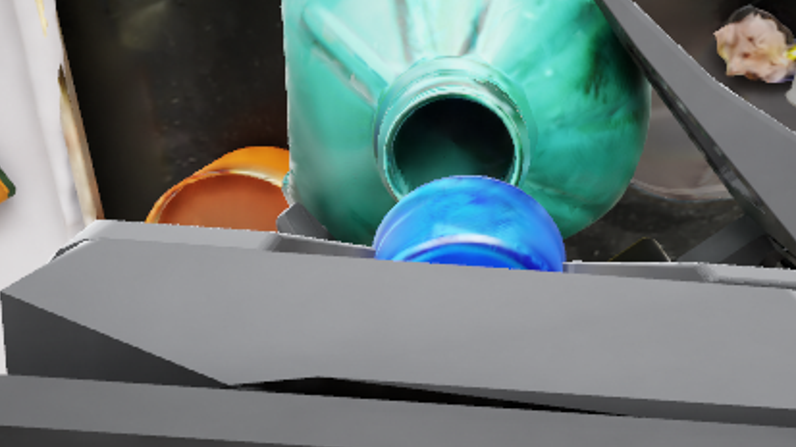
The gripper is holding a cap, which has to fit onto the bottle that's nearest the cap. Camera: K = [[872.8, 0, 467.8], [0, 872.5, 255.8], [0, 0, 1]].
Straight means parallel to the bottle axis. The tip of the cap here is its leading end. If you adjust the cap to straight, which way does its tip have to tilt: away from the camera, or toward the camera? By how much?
Away from the camera, 11 degrees

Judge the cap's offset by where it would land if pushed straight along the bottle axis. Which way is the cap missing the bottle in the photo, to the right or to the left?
It's missing it to the right.

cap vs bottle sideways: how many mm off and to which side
2.6 mm, right

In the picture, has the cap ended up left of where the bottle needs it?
No

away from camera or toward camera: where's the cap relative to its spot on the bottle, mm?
away from camera, 14.5 mm
